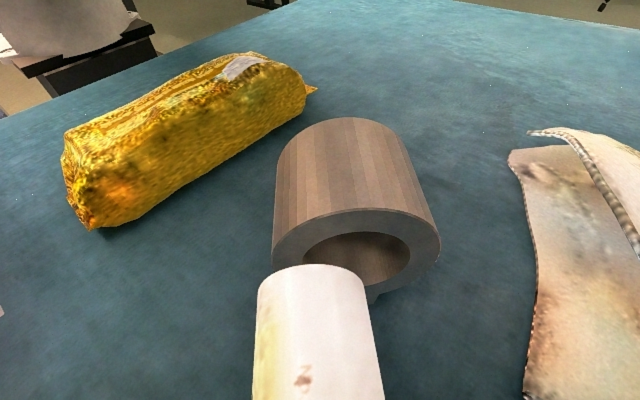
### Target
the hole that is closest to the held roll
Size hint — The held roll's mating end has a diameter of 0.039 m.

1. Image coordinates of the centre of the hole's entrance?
[355, 263]
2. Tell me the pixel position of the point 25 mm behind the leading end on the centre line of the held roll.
[314, 362]
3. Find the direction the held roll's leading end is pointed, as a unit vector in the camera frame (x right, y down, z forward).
[-0.06, -0.75, 0.66]
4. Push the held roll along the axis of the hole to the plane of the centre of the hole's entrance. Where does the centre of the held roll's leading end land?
[310, 263]
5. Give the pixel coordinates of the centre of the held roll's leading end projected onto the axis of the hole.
[359, 287]
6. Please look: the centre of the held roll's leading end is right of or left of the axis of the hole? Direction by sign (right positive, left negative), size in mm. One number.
-18
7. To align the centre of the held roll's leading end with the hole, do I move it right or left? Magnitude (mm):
Right, 18 mm
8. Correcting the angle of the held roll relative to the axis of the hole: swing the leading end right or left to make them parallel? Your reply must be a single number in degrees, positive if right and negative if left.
1
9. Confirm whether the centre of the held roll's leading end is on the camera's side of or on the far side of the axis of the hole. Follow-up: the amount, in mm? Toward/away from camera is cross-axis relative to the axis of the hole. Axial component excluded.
Camera's side, 3 mm
